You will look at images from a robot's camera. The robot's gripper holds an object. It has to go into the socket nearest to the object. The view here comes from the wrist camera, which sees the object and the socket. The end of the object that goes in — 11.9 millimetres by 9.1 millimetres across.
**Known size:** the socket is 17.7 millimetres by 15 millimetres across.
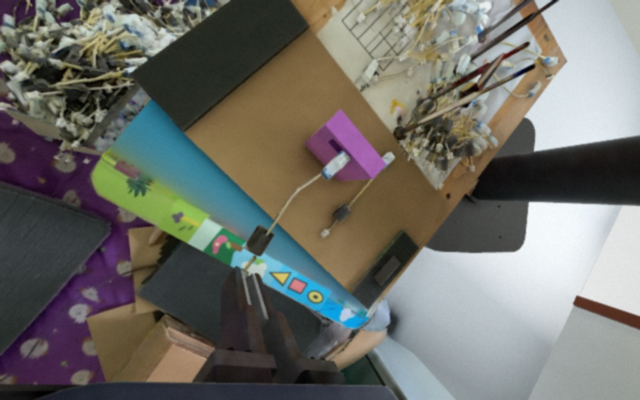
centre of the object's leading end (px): (344,155)
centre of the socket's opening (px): (336,147)
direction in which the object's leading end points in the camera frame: [0.66, -0.74, 0.16]
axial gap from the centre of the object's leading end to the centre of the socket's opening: 2.0 mm
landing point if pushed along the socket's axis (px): (346,153)
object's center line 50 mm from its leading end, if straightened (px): (309,194)
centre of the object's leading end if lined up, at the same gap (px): (335,148)

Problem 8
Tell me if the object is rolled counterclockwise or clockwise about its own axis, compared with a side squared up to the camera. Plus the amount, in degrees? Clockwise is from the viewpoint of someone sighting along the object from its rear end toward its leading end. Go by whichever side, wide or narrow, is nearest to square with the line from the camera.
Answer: Hard to tell from this view: probably between 30 degrees clockwise and 7 degrees counterclockwise. I'd look again from closer, or from another side.

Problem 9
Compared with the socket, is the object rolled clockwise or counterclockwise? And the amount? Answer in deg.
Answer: Can't tell exactly from this view: somewhere between 17 degrees clockwise and 20 degrees counterclockwise. A closer look or another angle would help.

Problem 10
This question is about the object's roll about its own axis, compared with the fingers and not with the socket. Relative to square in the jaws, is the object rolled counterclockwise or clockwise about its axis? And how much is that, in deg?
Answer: Hard to tell from this view: somewhere between 0 degrees and 37 degrees counterclockwise. I'd look again from closer, or from another side.

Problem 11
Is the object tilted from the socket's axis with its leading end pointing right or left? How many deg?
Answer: 0 degrees

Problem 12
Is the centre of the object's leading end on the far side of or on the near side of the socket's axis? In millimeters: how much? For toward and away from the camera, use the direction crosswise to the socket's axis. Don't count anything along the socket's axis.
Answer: Can't tell exactly from this view: probably between 11.0 mm to the near side and 1.0 mm to the near side. A closer look or another angle would help.
